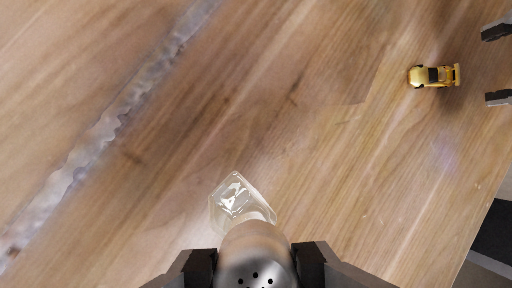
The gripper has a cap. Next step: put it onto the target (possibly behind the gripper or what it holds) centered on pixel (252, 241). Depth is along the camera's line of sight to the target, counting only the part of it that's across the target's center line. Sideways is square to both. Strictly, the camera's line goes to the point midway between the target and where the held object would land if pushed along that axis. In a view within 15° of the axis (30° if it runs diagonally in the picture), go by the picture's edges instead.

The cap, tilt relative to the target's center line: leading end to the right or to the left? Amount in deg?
right, 12 degrees
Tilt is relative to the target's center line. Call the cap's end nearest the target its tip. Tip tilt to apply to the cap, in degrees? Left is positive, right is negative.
+12°
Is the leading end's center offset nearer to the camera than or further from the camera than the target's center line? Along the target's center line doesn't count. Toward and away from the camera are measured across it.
nearer
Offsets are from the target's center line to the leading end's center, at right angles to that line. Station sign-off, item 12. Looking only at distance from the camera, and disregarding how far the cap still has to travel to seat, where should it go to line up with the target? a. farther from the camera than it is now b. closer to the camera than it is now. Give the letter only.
a
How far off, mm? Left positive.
1.5 mm
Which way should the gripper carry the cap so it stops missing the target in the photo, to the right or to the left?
It should carry it to the right.
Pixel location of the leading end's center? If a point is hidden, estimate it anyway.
(255, 255)
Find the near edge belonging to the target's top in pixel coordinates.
(243, 216)
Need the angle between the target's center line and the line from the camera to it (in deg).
30 degrees
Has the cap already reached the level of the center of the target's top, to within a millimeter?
no
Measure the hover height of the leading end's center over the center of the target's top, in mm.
18.6 mm
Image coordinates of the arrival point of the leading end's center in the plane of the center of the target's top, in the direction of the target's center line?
(247, 235)
